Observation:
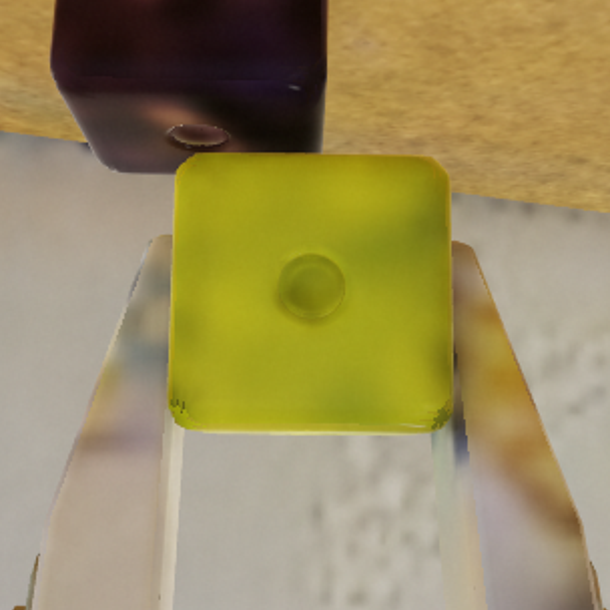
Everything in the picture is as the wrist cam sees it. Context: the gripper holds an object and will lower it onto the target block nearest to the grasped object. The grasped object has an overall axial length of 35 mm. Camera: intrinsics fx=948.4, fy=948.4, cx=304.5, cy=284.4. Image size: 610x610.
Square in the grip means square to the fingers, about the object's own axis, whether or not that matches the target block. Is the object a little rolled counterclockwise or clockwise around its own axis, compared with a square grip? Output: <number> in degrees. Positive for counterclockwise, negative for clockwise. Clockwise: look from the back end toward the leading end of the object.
2.8
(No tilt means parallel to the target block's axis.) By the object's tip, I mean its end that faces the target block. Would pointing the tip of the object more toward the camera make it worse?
Yes
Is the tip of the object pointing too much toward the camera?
Yes
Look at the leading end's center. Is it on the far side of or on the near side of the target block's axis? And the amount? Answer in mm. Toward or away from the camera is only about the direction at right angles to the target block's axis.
Far side, 2.4 mm
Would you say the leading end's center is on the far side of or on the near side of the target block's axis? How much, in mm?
Far side, 2.4 mm
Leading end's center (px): (311, 185)
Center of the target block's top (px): (198, 138)
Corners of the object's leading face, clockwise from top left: (176, 146), (449, 149), (416, 215), (204, 213)
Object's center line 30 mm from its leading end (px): (309, 394)
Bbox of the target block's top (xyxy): [48, 82, 321, 182]
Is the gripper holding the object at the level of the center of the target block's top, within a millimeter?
No
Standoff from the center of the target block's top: 5.4 mm
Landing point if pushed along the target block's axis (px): (312, 150)
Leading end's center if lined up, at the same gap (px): (197, 174)
